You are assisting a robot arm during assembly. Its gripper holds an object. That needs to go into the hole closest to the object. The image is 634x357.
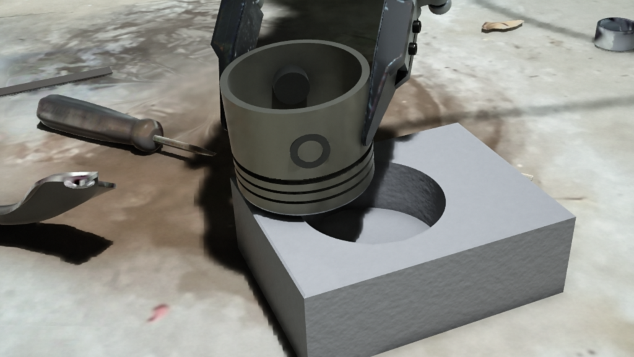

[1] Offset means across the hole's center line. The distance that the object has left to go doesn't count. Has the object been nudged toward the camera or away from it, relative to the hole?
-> Away from it
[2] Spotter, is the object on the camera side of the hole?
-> No
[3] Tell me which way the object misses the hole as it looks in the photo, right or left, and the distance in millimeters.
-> Left, 28.2 millimeters
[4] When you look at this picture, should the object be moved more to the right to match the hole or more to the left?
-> right
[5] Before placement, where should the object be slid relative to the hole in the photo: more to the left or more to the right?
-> It should be slid more to the right.
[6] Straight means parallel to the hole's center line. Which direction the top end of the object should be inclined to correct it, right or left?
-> It should be inclined to the right.
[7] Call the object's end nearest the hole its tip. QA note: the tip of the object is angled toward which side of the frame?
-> Right
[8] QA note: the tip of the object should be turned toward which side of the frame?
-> Left
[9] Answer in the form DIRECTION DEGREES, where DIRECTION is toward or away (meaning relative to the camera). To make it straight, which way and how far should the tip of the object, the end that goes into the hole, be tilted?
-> toward 5
